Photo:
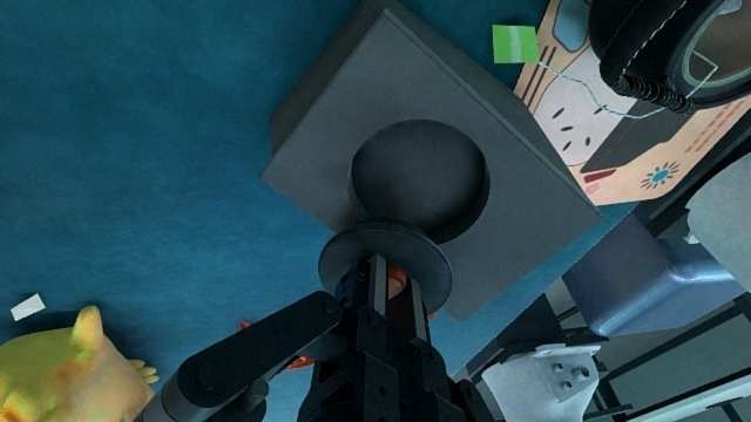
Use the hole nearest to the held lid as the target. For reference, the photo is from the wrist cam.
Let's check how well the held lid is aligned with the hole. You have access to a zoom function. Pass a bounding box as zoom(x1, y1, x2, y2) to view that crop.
zoom(150, 0, 540, 390)
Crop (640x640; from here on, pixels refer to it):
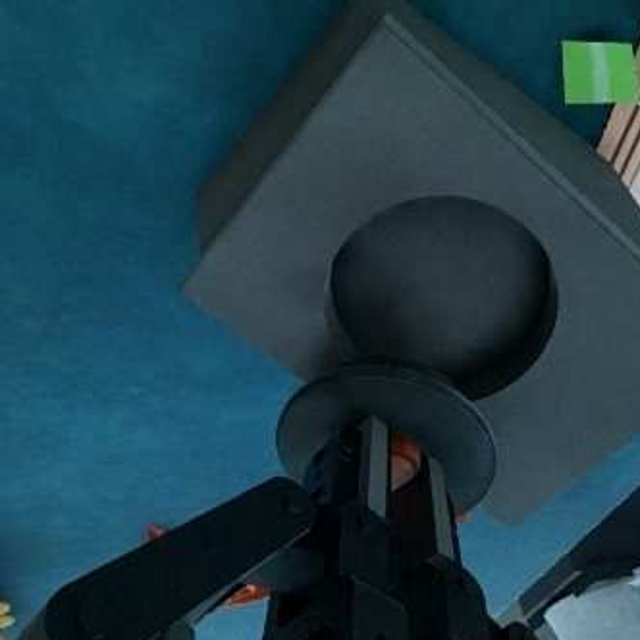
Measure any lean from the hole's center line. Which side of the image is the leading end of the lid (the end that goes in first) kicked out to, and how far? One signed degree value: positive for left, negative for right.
-5°
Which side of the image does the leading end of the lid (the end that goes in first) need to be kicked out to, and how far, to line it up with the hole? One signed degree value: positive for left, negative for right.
5°
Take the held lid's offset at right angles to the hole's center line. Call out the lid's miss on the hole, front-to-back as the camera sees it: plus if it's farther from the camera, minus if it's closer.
+33 mm
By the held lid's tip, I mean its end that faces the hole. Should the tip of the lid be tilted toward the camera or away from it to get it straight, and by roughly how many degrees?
Away from the camera, 8°
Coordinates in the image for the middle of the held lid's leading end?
(391, 420)
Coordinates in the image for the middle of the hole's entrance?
(439, 309)
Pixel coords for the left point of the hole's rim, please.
(323, 305)
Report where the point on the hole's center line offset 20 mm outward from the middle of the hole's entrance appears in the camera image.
(440, 343)
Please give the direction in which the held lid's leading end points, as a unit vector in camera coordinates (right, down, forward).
[0.17, -0.59, 0.79]
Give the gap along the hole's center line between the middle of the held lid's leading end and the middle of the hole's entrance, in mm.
9
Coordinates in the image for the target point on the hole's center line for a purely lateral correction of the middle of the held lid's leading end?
(439, 325)
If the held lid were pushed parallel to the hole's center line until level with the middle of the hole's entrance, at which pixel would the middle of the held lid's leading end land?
(392, 402)
